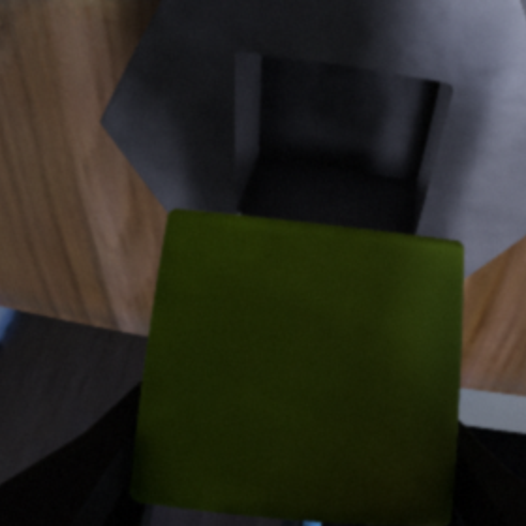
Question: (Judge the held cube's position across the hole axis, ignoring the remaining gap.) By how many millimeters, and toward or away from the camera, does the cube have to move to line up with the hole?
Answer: 1.0 mm away from the camera.
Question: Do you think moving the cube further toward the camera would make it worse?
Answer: Yes
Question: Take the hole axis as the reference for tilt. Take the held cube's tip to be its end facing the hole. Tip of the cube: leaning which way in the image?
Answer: Left
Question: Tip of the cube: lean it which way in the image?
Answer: Right
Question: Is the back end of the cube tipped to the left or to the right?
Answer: right
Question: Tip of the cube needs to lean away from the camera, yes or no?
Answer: Yes
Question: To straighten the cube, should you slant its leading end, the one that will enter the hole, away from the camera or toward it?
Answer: away
